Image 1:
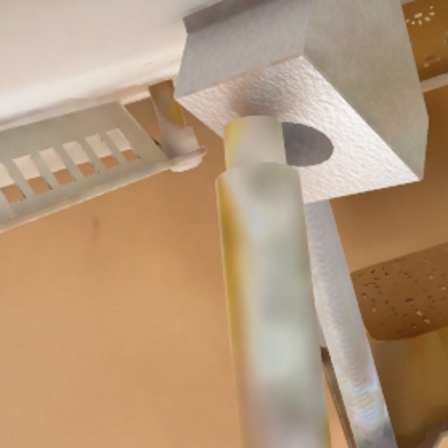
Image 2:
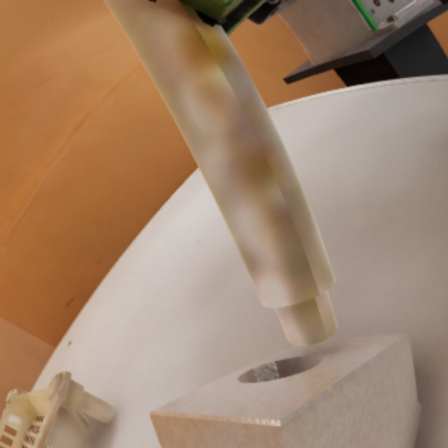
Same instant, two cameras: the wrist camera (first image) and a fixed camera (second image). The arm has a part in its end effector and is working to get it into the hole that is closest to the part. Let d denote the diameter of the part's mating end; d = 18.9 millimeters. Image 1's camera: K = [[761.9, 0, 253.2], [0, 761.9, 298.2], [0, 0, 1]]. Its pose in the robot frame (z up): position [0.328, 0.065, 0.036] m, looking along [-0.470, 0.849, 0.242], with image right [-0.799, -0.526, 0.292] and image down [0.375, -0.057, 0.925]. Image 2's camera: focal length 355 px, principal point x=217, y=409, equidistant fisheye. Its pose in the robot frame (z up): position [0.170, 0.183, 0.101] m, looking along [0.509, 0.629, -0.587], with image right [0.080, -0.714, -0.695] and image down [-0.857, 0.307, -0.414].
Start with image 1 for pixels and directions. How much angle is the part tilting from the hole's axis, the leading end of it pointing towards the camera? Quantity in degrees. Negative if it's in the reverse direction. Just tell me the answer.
9.0

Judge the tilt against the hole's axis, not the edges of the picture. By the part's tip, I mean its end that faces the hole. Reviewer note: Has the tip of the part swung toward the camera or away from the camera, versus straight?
The tip has swung 9.0° toward the camera.

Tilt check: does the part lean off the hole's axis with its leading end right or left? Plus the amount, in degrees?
15.2° left

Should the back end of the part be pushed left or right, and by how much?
Left, 15.2°

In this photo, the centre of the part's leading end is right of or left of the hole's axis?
left

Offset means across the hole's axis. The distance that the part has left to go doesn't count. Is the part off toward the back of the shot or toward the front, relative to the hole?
Toward the front
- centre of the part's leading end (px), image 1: x=252, y=127
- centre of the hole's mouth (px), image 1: x=293, y=145
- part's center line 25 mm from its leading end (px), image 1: x=263, y=234
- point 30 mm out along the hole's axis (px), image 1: x=274, y=257
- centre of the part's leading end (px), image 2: x=312, y=332
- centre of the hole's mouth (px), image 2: x=279, y=368
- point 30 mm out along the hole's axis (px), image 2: x=243, y=239
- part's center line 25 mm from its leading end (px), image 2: x=278, y=240
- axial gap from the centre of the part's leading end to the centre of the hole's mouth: 4.6 mm
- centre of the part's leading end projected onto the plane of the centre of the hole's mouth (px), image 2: x=316, y=349
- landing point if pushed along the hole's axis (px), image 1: x=255, y=110
